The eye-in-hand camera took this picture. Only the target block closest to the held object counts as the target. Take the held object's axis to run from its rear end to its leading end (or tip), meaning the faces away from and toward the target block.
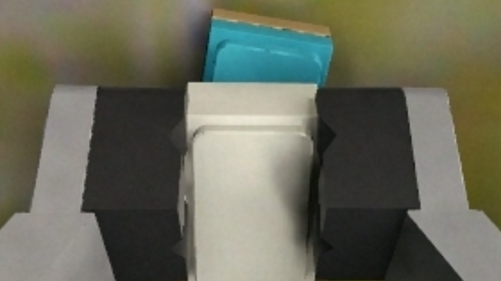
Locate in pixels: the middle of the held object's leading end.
[251, 166]

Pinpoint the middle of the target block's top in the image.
[251, 151]

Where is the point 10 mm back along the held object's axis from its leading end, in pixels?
[251, 208]

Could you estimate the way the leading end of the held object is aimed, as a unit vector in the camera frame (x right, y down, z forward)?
[-0.06, -0.43, 0.90]

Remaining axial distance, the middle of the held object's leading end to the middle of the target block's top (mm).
3.8 mm

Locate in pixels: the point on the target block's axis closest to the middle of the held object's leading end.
[251, 166]

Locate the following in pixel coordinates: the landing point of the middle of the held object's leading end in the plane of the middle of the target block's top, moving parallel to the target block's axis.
[251, 151]

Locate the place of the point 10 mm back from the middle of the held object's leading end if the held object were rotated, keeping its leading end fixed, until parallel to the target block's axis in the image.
[251, 212]

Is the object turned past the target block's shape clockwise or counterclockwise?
counterclockwise

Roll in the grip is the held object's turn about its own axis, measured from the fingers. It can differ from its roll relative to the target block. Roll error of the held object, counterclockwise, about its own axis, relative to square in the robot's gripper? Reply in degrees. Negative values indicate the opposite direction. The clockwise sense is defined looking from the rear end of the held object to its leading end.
0

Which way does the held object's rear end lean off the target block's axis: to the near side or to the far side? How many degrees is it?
3° to the near side

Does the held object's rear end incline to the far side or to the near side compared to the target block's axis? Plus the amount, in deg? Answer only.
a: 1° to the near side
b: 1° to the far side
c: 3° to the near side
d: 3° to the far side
c

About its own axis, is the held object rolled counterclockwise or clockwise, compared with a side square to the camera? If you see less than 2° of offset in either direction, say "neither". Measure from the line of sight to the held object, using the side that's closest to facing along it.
neither
